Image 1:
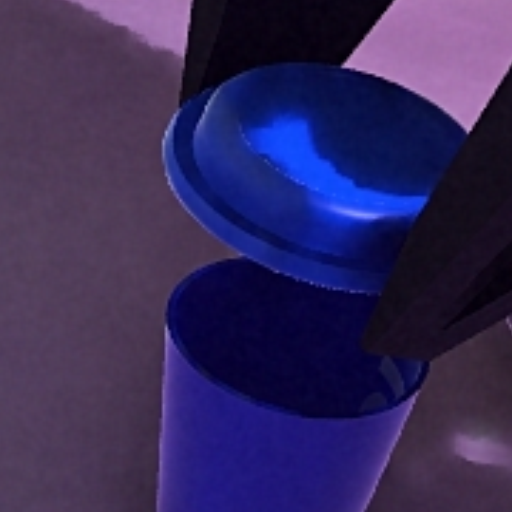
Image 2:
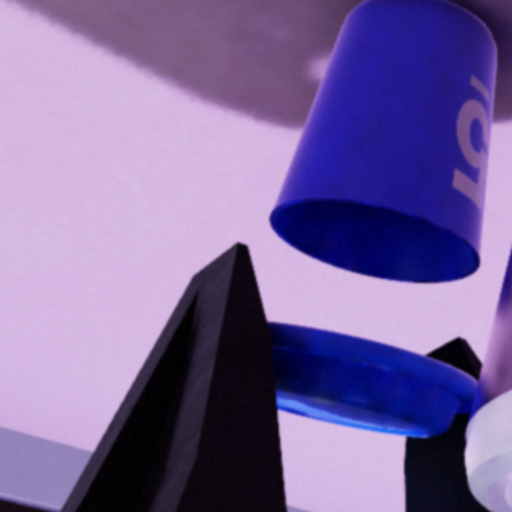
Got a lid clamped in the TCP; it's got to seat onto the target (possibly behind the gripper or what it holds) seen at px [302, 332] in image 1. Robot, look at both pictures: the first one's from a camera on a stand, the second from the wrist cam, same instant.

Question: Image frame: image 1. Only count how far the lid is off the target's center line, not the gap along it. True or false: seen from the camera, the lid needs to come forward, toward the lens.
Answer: True
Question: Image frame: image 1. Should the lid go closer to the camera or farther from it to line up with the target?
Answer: Closer
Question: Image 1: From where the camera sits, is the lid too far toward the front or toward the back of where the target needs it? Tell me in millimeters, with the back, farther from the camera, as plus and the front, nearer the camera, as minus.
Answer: +3 mm
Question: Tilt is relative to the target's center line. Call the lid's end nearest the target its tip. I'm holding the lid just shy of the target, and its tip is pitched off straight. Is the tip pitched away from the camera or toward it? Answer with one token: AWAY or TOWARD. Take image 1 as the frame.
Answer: AWAY
